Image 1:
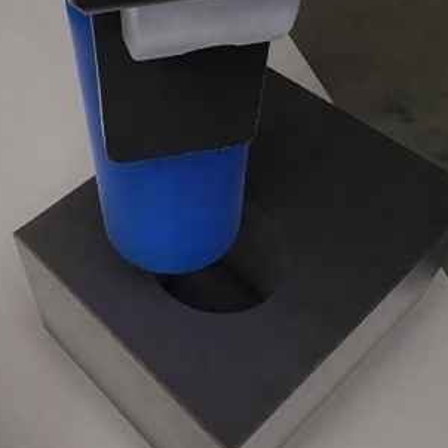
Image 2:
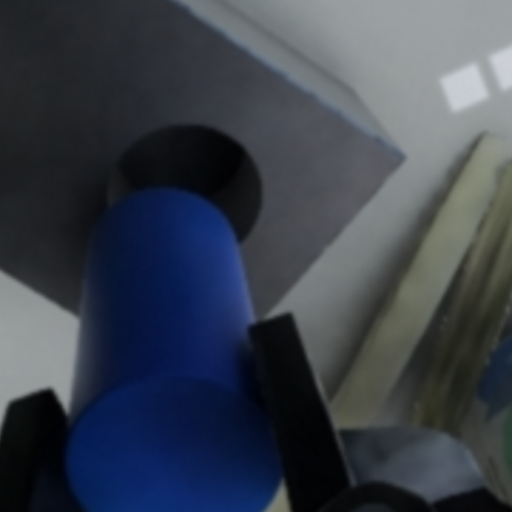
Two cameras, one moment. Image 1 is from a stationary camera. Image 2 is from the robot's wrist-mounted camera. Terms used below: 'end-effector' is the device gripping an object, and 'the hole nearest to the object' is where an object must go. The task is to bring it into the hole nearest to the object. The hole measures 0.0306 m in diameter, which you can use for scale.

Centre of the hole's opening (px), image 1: x=217, y=250
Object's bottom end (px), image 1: x=171, y=216
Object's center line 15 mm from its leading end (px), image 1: x=169, y=173
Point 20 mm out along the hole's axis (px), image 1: x=223, y=193
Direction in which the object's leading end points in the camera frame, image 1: [0.10, 0.63, 0.77]
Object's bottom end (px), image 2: x=162, y=255
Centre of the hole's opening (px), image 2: x=184, y=197
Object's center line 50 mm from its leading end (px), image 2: x=170, y=421
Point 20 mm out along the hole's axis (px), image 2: x=189, y=242
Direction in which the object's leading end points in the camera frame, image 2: [0.06, -0.39, 0.92]
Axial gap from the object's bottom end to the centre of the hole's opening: 4 mm
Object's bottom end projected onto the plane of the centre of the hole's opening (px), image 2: x=161, y=247
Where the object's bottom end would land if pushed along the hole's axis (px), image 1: x=171, y=226
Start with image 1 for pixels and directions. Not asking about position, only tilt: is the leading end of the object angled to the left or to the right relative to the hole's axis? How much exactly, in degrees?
Right, 1 degree
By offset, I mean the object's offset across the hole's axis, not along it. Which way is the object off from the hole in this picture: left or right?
left
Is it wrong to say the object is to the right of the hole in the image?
Yes
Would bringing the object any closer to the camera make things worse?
No
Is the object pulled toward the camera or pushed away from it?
pushed
